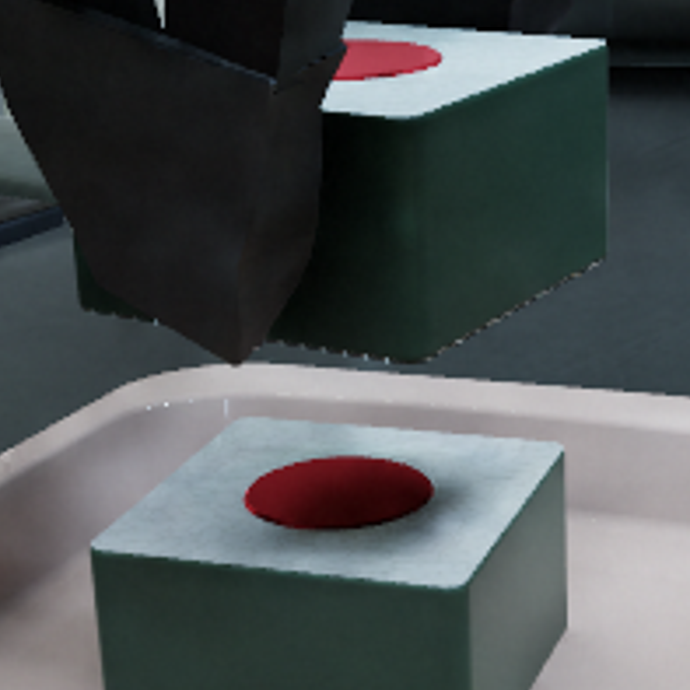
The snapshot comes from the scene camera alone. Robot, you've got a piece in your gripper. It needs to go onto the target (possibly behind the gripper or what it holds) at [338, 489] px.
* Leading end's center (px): [351, 284]
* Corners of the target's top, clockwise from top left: [78, 545], [238, 411], [571, 439], [462, 586]
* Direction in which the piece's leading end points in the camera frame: [0.03, 0.94, 0.33]
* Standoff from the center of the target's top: 21 mm
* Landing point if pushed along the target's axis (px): [361, 495]
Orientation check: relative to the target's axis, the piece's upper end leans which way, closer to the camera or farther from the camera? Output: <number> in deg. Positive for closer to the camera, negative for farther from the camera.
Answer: 0.4
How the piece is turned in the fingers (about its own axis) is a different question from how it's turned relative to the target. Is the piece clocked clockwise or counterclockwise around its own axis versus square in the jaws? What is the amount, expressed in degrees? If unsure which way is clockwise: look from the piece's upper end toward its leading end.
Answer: Clockwise, 7.2°
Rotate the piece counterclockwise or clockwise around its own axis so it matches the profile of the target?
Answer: Counterclockwise
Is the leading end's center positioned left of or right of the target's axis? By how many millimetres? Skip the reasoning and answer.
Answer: Right, 2 mm
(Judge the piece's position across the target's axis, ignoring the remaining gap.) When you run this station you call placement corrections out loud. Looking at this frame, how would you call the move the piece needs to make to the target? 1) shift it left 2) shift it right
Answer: 1
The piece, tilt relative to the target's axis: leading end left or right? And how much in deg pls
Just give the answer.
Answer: Left, 0.2°
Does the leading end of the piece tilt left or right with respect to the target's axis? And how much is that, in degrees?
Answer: Left, 0.2°
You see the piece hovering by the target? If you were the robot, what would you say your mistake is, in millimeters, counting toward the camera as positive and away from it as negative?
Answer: +2 mm
